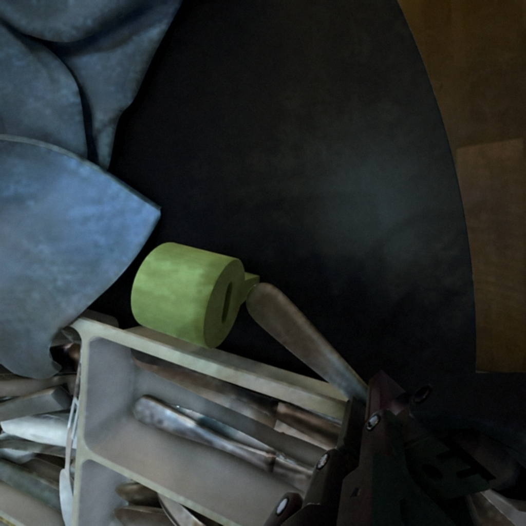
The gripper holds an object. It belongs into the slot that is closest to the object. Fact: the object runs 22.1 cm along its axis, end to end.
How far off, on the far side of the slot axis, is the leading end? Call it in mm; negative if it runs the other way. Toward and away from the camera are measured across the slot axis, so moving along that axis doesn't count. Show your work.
Leading end at (250, 289), slot at (226, 303)
Gap along the axis ≈ 8.2 mm
Pushed straight in, it lands at (235, 285)
Its miss has a component of 2.9 px away from the camera
Scale that way ≈ 0.66 px/mm
Offset = 2.9 / 0.66 = 4.4 mm
Answer: 4.4
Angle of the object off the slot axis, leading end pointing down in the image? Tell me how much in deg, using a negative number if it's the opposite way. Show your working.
Leading end at (250, 289)
50 mm back along its center line: (325, 361)
If it were straight, that would be at (349, 316)
The difference has a component of 50.3 px down in the image
At about 2.19 px/mm, that's 50.3 / 2.19 = 23.0 mm
Its tail end leans asin(23.0 / 50) = 27° that way, so its leading end points up in the image
Answer: -27
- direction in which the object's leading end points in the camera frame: [-0.71, -0.65, 0.27]
